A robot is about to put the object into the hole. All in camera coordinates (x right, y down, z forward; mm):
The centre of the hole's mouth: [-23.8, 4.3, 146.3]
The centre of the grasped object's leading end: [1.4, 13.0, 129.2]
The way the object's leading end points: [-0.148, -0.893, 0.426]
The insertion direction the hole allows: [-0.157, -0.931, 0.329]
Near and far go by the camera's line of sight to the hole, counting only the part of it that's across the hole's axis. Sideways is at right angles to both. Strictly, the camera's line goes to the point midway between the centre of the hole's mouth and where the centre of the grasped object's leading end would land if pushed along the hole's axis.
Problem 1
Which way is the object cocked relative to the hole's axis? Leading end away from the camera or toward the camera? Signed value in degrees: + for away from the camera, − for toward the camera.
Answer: 6.0
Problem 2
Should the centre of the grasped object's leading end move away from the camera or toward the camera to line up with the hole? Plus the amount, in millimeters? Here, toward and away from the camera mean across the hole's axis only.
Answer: Away, 14.1 mm
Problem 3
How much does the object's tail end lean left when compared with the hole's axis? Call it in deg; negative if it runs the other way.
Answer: 0.7
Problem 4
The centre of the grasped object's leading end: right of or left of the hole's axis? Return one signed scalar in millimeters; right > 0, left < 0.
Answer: 22.2
